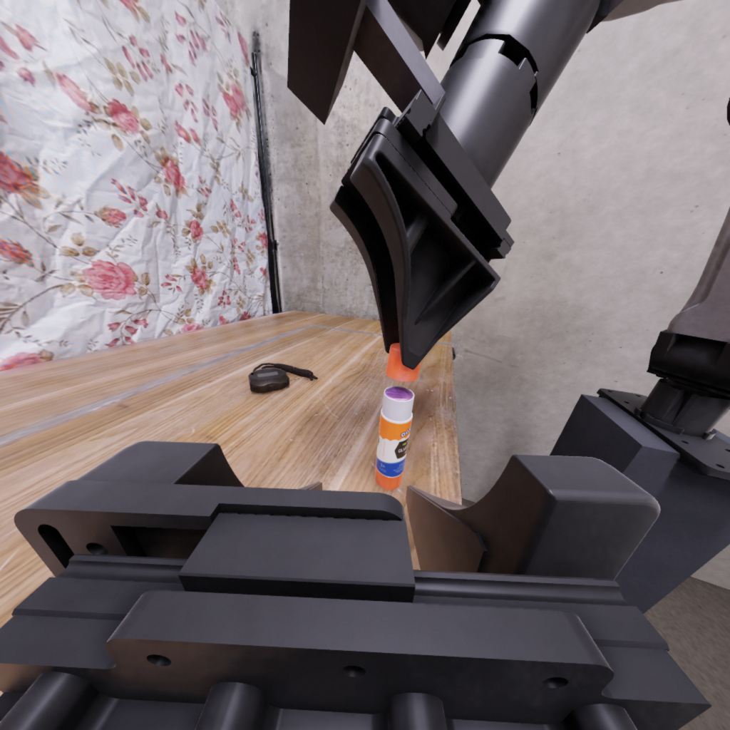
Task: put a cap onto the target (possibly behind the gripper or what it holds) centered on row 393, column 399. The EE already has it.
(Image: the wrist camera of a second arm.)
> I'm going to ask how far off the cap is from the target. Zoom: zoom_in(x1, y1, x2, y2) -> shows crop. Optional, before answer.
zoom_in(350, 340, 450, 440)
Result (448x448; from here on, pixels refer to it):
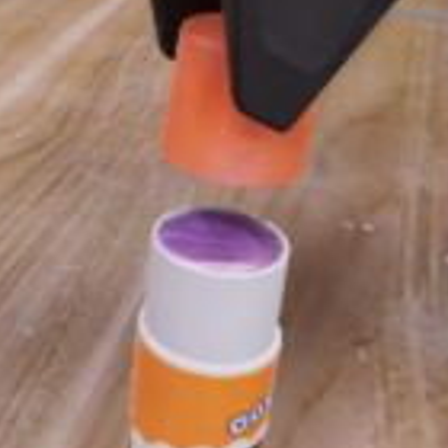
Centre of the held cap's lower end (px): (230, 156)
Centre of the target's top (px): (220, 238)
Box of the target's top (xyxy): [152, 205, 290, 276]
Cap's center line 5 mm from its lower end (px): (235, 132)
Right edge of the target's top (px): (290, 248)
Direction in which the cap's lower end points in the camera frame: [-0.12, 0.93, 0.35]
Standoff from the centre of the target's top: 9.8 mm
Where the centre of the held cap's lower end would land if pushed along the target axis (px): (224, 202)
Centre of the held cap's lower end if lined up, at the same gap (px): (226, 189)
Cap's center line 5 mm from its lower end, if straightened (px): (233, 132)

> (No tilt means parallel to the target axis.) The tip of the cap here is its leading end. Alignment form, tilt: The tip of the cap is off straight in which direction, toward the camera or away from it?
The tip is off straight by 3° toward the camera.

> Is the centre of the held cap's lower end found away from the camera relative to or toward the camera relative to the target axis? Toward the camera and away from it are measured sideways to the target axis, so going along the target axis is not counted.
Away

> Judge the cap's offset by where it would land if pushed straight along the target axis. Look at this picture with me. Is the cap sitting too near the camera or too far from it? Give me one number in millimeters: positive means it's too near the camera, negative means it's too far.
-13.9 mm

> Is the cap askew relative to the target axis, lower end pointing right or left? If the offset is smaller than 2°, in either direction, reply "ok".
Left
